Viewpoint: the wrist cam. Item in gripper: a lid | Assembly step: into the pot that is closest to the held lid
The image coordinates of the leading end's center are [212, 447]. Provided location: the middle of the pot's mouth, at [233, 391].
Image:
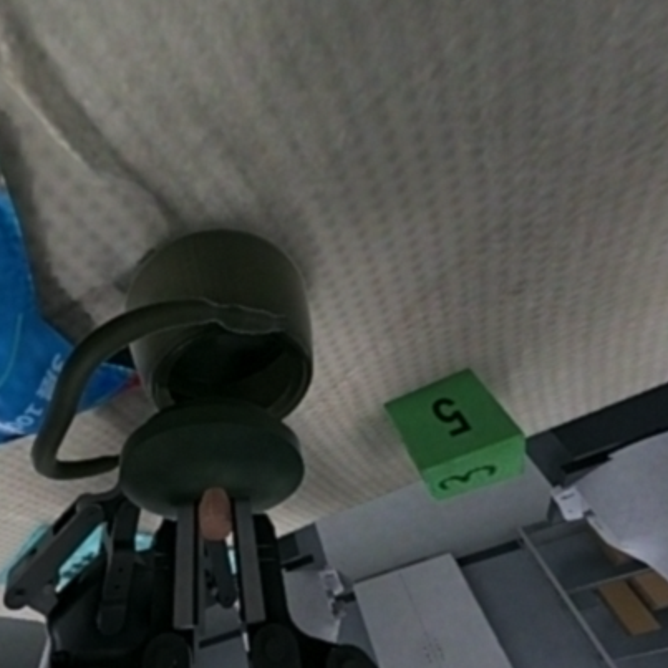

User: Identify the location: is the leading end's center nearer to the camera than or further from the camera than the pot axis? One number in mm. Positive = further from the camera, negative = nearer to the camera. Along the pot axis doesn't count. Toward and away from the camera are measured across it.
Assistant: -7.1

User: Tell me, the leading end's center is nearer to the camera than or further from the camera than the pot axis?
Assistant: nearer

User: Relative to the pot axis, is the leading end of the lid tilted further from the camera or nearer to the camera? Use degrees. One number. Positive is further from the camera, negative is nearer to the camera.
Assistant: 1

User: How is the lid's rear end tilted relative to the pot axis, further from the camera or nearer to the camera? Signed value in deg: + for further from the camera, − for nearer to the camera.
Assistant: -1

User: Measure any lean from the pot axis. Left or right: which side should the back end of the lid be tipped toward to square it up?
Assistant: Right

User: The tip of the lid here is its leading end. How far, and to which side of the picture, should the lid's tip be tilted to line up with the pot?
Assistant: 5° to the left

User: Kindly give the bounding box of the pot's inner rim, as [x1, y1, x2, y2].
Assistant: [155, 328, 306, 437]

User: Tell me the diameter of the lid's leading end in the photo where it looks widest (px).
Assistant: 148 px

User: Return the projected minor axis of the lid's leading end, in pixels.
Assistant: 89 px

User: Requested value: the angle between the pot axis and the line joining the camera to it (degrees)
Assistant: 46°

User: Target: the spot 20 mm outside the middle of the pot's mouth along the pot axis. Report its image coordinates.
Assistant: [240, 424]

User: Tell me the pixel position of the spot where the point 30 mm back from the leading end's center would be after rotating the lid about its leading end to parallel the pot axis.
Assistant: [222, 521]

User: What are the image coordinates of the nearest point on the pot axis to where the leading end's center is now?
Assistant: [246, 452]

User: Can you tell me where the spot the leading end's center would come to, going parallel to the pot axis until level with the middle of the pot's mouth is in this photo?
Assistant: [203, 384]
